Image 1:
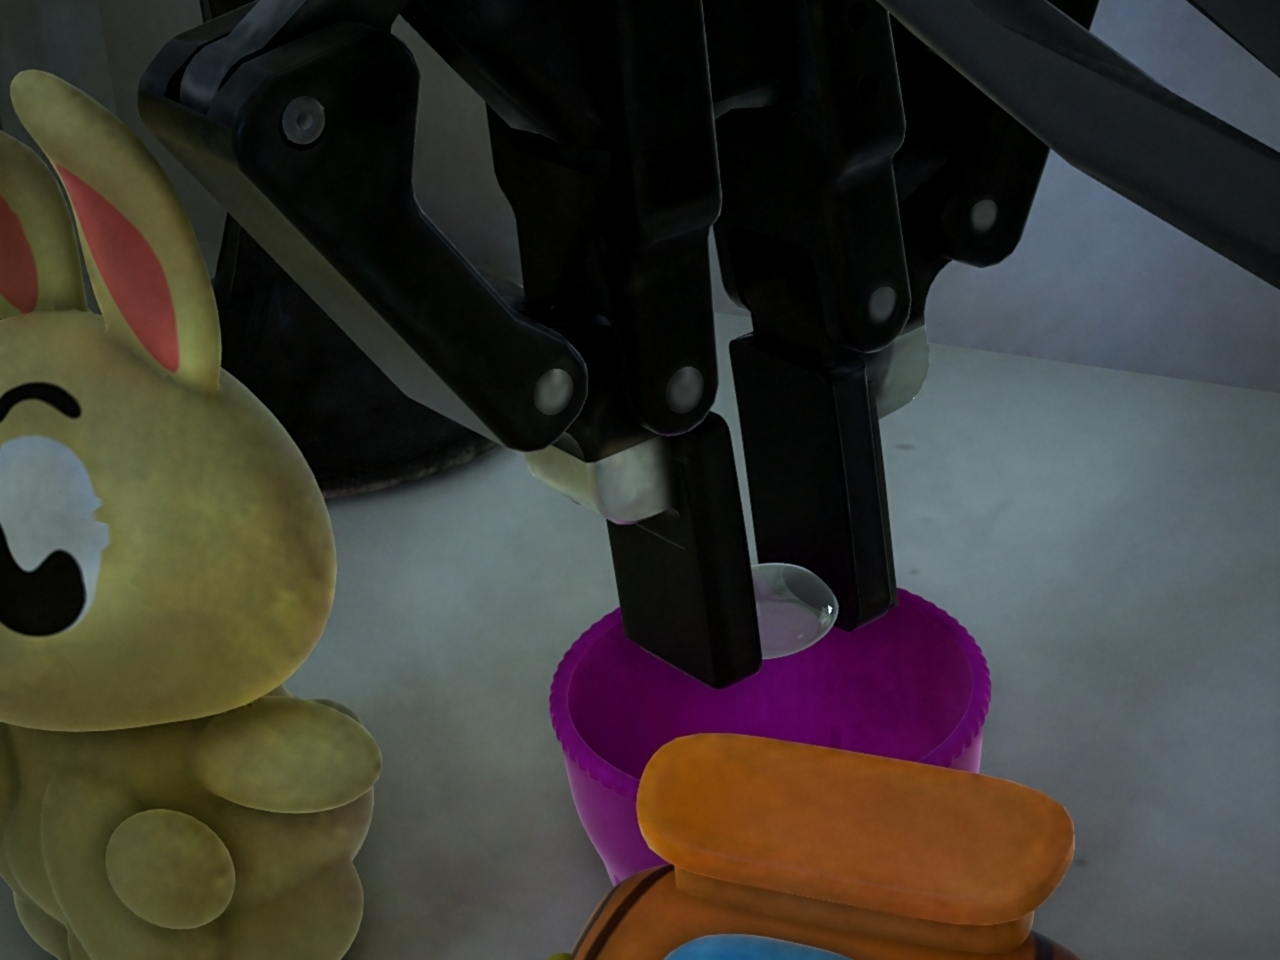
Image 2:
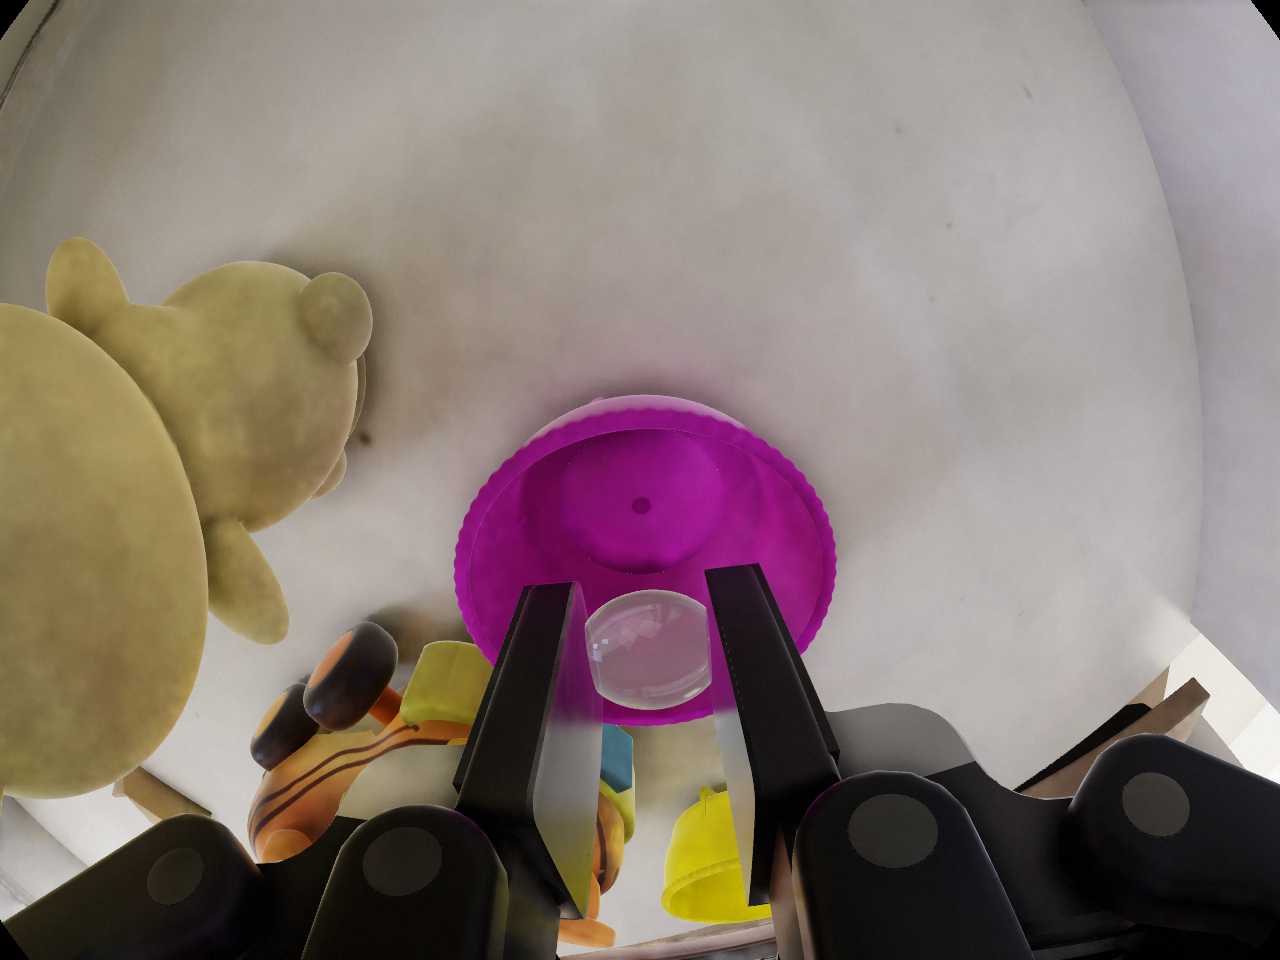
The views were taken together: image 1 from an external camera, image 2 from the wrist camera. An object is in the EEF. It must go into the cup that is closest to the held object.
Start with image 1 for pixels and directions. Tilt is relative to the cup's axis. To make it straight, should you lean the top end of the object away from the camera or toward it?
toward

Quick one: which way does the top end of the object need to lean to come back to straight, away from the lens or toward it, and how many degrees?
Toward the lens, 2.5°

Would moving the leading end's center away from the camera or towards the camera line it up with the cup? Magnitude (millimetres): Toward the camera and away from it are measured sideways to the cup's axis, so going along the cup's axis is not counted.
0.3 mm away

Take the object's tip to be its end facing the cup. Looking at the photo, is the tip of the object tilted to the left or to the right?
To the right.

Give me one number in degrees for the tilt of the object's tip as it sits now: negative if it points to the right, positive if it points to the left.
-3.5°

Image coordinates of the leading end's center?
(767, 629)

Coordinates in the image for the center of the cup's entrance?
(768, 679)

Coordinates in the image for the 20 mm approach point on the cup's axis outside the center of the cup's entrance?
(761, 553)

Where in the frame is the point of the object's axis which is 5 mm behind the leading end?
(763, 597)

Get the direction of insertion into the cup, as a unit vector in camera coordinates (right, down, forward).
[0.07, 0.87, 0.49]

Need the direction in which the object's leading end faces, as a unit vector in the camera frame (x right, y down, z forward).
[0.13, 0.88, 0.45]

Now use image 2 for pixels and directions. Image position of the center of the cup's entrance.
(647, 603)

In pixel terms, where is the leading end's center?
(651, 641)

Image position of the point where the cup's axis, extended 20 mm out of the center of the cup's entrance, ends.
(655, 701)

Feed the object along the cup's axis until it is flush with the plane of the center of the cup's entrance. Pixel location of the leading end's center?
(648, 605)

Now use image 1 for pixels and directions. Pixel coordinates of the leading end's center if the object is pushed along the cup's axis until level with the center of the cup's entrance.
(770, 680)

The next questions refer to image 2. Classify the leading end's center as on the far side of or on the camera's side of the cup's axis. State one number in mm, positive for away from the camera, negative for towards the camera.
0.4
